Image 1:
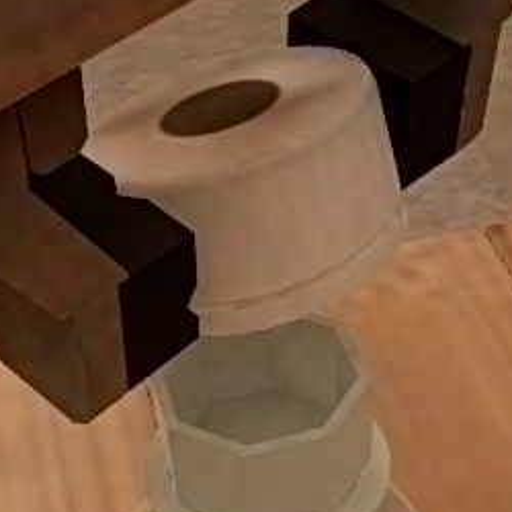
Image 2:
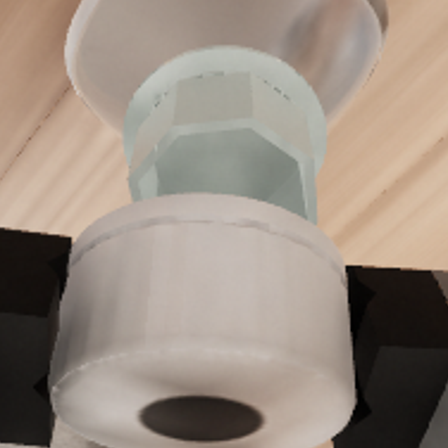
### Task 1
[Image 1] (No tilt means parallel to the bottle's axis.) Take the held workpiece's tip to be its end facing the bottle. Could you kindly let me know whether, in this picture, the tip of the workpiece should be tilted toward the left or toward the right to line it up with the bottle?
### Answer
The tip should be tilted toward the left.
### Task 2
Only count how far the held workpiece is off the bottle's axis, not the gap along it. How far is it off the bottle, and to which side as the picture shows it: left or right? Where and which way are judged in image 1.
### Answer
1.8 mm to the right
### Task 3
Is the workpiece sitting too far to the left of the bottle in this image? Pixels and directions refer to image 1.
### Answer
No
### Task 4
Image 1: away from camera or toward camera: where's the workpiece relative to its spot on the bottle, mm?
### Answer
away from camera, 1.2 mm
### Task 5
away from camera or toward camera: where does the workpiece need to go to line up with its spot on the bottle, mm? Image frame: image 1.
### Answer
toward camera, 1.2 mm
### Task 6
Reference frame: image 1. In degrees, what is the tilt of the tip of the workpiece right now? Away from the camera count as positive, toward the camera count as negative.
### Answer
-11°
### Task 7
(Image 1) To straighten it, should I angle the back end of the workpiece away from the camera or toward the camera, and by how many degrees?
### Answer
Toward the camera, 11 degrees
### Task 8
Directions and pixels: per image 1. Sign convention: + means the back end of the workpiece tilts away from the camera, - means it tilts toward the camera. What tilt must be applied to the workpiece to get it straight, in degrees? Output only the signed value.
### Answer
-11
